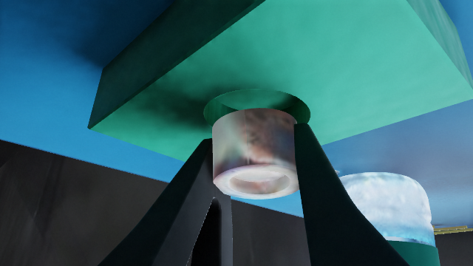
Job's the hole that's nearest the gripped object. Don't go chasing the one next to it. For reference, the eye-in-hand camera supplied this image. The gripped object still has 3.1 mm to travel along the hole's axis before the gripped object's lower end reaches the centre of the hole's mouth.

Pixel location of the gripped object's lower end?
[254, 129]
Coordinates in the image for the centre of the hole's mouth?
[256, 117]
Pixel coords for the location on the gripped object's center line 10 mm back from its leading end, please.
[257, 165]
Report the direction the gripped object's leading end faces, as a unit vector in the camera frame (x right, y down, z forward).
[-0.03, -0.89, 0.46]
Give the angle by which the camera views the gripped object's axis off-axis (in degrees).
62°
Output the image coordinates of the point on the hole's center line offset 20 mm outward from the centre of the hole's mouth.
[254, 192]
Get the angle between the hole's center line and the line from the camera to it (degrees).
62°
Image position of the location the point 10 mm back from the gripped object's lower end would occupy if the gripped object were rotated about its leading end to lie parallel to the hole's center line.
[253, 166]
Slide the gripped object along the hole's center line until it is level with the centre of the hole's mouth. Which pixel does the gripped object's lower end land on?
[254, 119]
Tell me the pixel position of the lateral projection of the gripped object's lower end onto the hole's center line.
[256, 128]
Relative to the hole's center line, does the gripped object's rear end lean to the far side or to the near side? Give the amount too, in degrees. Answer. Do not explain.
near side, 1°
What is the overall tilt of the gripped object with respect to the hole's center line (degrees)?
5°
